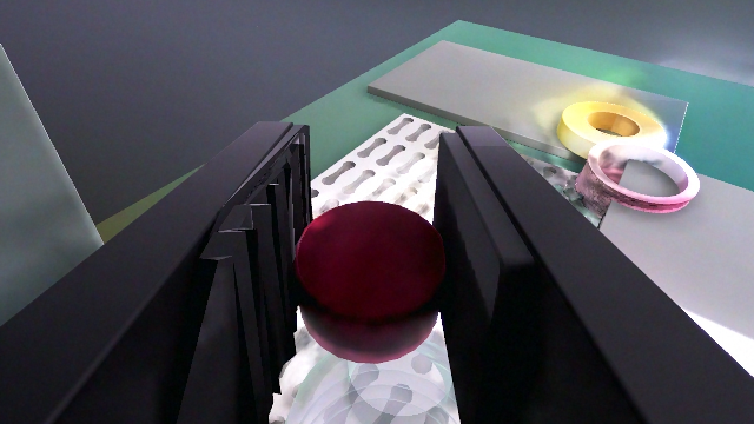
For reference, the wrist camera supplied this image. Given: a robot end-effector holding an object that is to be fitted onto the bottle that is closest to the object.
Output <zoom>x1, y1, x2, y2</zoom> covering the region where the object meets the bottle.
<zoom>260, 124, 560, 424</zoom>
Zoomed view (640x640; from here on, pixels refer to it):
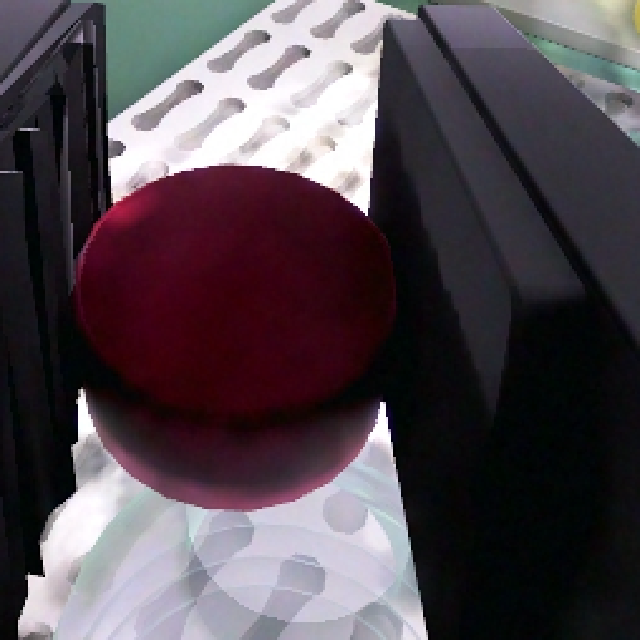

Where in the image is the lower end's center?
[234, 374]

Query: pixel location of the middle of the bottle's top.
[300, 508]

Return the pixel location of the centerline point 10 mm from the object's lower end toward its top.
[235, 305]

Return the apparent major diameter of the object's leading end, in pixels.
298 px

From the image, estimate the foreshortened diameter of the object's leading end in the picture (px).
256 px

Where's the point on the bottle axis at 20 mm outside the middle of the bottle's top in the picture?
[315, 382]

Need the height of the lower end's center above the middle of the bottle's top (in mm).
18.3 mm

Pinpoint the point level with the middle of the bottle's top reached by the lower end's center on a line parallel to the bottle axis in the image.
[231, 489]

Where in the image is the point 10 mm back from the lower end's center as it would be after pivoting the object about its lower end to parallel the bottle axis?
[236, 296]

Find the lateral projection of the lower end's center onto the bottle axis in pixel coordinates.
[314, 395]

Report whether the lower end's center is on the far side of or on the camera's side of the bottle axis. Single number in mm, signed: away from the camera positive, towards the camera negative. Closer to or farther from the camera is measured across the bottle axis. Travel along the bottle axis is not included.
1.4

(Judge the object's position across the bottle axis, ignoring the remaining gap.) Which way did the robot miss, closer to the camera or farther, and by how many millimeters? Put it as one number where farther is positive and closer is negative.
+1.4 mm

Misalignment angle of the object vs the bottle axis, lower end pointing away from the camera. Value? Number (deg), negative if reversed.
5

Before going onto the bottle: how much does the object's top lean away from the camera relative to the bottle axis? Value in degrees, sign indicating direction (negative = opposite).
-5
